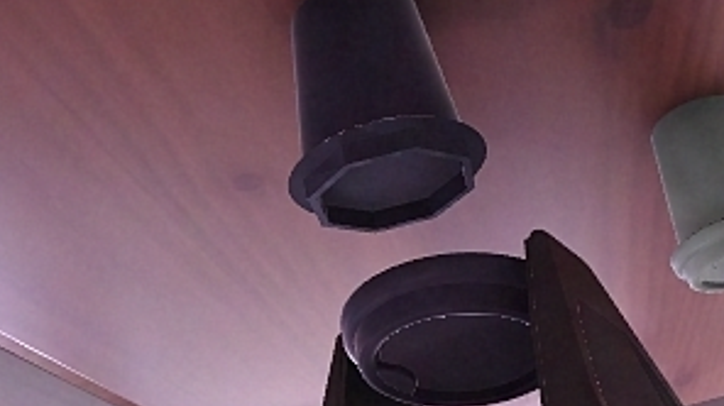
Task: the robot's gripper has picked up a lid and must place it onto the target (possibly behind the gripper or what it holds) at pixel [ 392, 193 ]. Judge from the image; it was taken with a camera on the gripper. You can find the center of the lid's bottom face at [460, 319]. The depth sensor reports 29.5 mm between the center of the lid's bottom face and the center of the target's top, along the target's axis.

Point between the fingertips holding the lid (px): [462, 298]
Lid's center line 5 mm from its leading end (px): [462, 348]
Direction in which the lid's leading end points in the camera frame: [-0.04, -0.78, 0.62]
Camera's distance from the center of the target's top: 18.0 cm
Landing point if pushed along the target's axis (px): [418, 152]
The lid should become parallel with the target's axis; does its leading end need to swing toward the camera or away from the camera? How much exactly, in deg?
Toward, 12°
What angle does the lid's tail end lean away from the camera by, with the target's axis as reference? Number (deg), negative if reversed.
-12
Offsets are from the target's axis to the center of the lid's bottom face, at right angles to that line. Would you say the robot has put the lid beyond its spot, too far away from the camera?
No
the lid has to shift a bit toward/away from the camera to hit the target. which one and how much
away, 12.6 mm
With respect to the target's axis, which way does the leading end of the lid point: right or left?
Right
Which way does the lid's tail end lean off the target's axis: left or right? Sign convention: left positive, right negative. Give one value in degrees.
9
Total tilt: 15°
